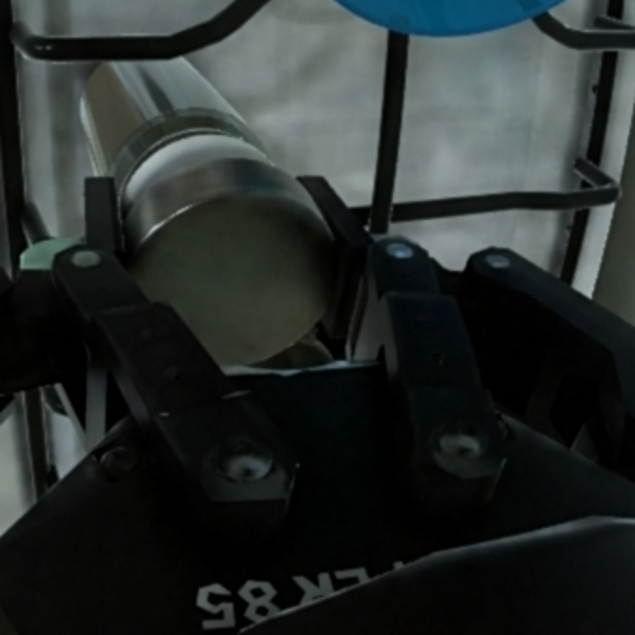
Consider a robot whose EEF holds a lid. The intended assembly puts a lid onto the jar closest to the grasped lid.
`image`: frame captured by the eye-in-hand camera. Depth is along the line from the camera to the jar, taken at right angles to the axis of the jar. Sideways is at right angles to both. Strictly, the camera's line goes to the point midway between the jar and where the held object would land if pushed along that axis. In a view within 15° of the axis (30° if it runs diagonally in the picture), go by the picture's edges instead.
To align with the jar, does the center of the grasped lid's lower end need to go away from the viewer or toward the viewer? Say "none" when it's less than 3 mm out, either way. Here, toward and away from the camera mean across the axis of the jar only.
none
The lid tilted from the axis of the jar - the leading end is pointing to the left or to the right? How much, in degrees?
Right, 6°
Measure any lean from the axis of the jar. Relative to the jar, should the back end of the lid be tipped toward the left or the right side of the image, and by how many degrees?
Toward the right side, 6 degrees
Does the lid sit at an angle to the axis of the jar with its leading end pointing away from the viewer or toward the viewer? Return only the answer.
Toward
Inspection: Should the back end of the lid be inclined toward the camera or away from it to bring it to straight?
The back end should be inclined 5° toward the camera.
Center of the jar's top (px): (209, 227)
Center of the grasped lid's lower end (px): (219, 249)
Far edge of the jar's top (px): (243, 291)
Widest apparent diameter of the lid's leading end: 207 px
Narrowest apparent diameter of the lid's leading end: 167 px
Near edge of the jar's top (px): (170, 154)
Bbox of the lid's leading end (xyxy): [115, 156, 319, 328]
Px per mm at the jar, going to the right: 4.5
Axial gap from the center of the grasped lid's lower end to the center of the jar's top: 10.2 mm
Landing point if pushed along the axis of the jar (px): (208, 227)
